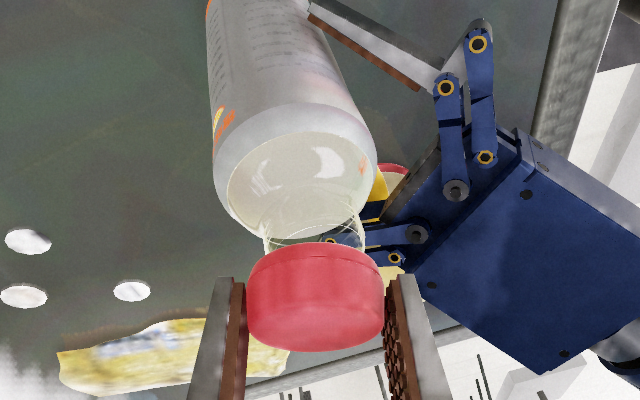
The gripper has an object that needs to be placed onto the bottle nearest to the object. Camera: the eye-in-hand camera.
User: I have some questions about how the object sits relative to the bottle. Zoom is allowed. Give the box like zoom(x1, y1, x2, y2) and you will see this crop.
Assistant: zoom(230, 180, 420, 370)
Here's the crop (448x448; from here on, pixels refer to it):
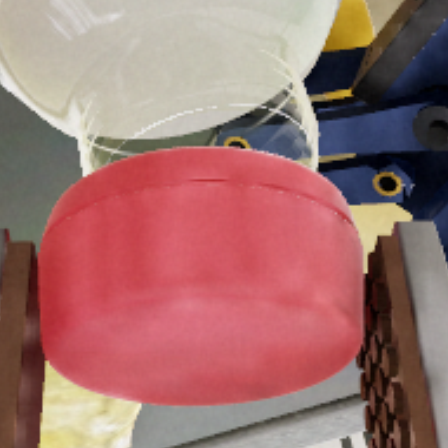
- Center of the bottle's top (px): (207, 179)
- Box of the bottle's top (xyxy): [94, 102, 317, 246]
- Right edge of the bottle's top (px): (319, 152)
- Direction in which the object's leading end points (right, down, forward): [-0.03, -0.80, 0.60]
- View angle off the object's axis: 62 degrees
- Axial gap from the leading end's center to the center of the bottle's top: 0.6 cm
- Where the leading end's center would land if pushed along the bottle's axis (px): (191, 183)
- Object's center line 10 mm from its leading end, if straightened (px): (216, 287)
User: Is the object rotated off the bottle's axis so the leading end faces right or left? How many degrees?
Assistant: 10 degrees right
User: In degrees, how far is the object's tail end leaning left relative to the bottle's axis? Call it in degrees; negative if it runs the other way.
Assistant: 10
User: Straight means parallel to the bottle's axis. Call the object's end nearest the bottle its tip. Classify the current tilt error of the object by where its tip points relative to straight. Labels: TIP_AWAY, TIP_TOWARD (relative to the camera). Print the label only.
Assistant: TIP_TOWARD
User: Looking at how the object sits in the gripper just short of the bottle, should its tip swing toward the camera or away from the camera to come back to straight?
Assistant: Its tip should swing 6° away from the camera.
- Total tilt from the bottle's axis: 12 degrees
